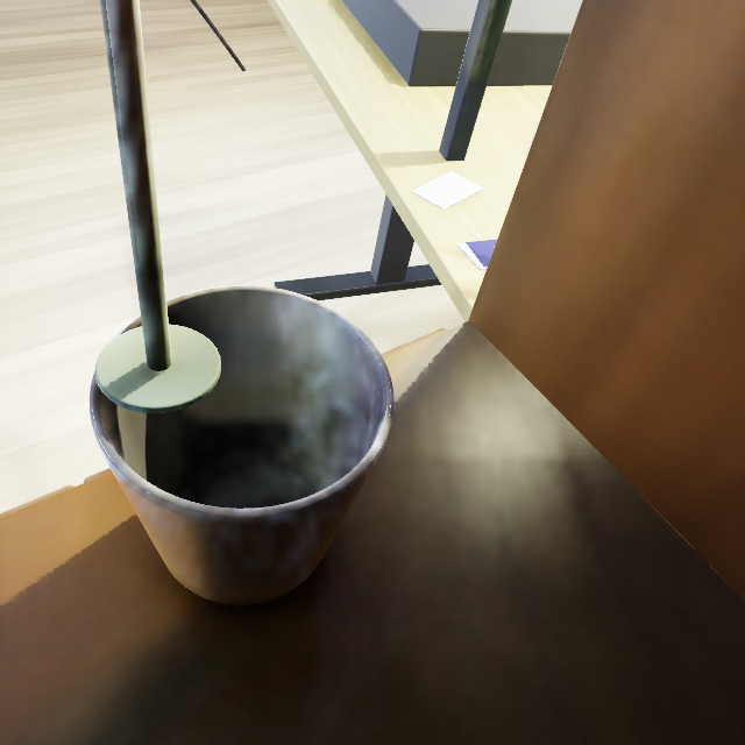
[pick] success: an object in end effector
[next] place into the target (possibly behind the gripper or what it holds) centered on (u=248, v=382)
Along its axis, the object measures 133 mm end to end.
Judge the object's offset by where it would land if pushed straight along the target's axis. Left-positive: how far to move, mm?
-18.9 mm

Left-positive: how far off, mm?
18.9 mm

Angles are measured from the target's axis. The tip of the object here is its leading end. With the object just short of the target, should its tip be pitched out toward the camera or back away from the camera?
Back away from the camera

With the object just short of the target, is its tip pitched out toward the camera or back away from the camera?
Out toward the camera

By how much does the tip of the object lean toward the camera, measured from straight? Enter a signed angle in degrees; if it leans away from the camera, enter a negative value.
3°
